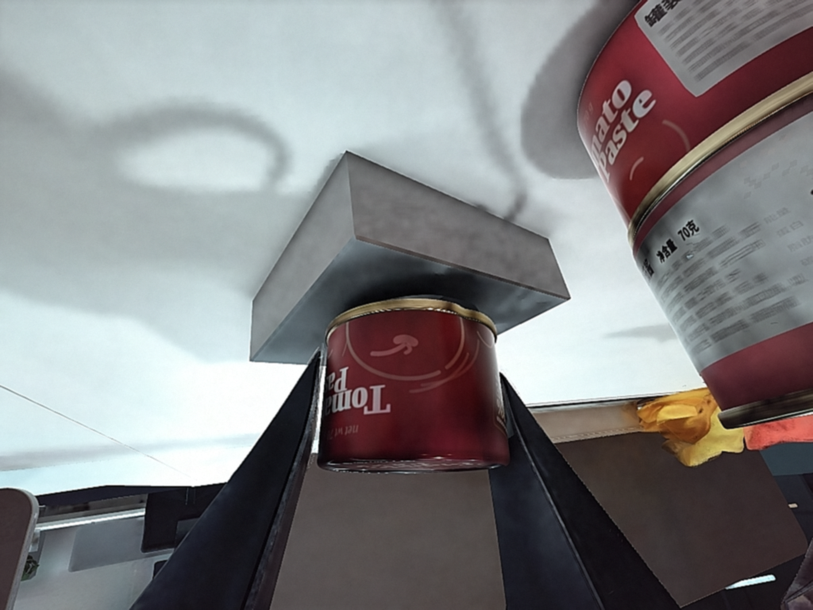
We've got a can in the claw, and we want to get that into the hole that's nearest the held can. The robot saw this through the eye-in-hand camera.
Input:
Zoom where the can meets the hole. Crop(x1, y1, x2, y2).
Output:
crop(220, 190, 640, 610)
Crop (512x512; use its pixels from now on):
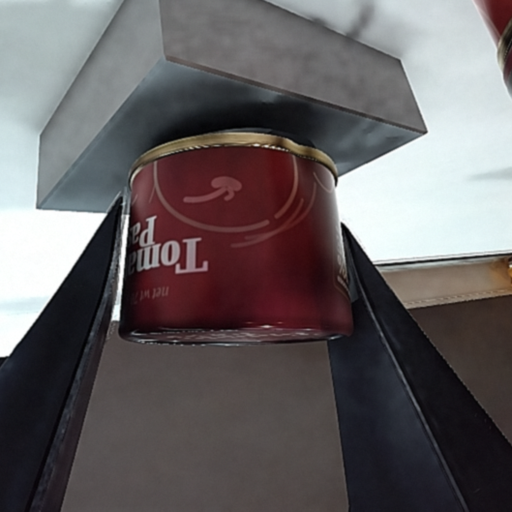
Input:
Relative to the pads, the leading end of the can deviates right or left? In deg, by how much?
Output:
3 deg left
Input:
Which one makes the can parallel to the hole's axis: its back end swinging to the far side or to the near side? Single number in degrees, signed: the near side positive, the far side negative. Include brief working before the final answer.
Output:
Leading end at x=232, y=179
30 mm back along its center line: x=235, y=298
If it were straight, that would be at x=251, y=297
The difference has a component of 0.5 px to the near side
At about 0.48 px/mm, that's 0.5 / 0.48 = 1.0 mm
Its back end leans asin(1.0 / 30) = 2° that way, so its leading end points to the far side
Answer: -2
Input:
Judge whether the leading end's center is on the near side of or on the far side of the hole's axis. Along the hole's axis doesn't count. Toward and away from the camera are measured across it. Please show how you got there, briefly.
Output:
Leading end at x=232, y=179, hole at x=228, y=170
Gap along the axis ≈ 9.2 mm
Pushed straight in, it lands at x=228, y=149
Its miss has a component of 21.5 px to the near side
Scale that way ≈ 1.35 px/mm
Offset = 21.5 / 1.35 = 15.9 mm
Answer: near side
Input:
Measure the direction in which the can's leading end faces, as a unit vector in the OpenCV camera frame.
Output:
[-0.01, -0.88, 0.47]
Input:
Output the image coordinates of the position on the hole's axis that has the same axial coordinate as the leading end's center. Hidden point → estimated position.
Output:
x=232, y=199
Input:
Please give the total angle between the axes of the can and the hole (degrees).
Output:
8
